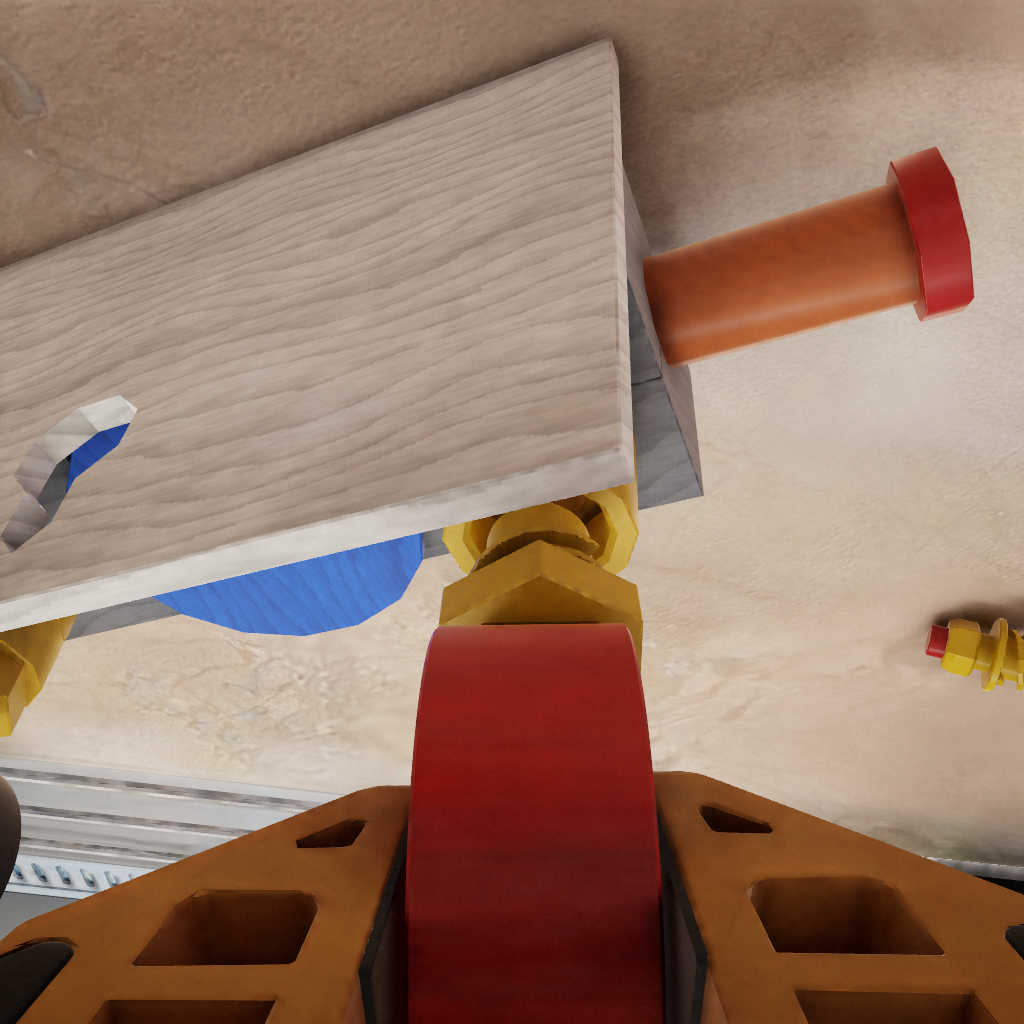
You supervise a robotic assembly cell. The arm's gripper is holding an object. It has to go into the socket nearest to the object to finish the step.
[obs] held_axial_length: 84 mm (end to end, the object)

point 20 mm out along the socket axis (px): x=533, y=642
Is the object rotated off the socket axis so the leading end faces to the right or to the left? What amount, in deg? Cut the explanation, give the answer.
left, 2 deg
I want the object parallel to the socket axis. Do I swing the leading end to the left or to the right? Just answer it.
right
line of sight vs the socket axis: 46 deg
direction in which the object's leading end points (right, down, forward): [0.01, -0.51, 0.86]
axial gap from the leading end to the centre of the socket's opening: 4.2 mm
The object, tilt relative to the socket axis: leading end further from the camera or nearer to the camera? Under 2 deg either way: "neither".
further
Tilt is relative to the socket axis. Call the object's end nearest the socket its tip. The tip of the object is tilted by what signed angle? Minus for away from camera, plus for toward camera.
-14°
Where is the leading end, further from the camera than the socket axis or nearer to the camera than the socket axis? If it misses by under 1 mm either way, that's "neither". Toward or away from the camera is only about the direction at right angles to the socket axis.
nearer
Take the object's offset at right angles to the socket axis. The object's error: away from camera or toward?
Toward the camera.
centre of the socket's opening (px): x=539, y=537
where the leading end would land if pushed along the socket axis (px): x=539, y=519
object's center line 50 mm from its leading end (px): x=544, y=802
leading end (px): x=538, y=540
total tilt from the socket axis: 15 deg
